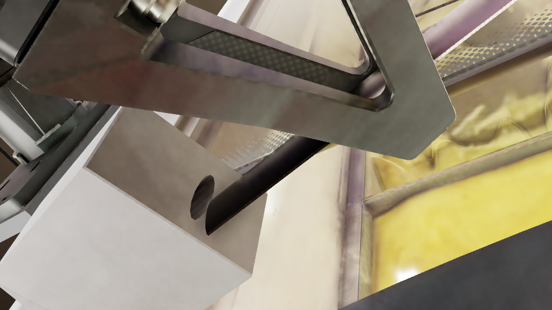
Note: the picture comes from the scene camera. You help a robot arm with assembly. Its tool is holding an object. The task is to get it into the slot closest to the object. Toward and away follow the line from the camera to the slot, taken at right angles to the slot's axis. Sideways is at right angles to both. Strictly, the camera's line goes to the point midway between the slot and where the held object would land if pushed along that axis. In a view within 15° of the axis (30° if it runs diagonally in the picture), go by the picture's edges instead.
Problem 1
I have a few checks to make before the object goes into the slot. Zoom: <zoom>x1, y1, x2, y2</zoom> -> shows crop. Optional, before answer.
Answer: <zoom>130, 80, 360, 310</zoom>
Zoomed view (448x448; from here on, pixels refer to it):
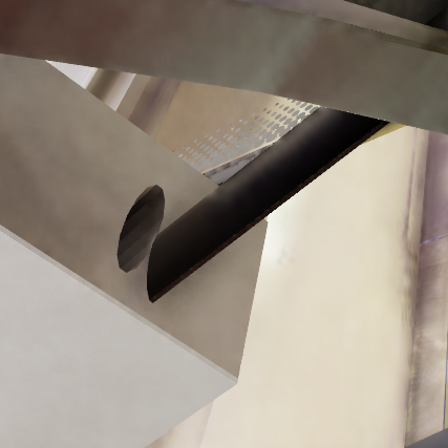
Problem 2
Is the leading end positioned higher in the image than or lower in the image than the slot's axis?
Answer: lower
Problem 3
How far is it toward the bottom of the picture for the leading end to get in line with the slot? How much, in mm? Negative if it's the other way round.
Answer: -5
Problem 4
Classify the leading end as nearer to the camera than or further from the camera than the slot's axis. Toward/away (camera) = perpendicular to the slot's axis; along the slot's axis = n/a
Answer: nearer
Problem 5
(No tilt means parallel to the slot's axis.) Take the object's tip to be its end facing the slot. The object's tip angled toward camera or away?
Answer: toward
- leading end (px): (156, 265)
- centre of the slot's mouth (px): (142, 226)
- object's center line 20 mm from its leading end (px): (270, 177)
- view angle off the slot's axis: 50 deg
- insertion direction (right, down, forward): [-0.65, 0.55, 0.52]
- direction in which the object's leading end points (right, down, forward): [-0.76, 0.59, 0.27]
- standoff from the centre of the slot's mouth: 5 mm
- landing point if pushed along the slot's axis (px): (137, 282)
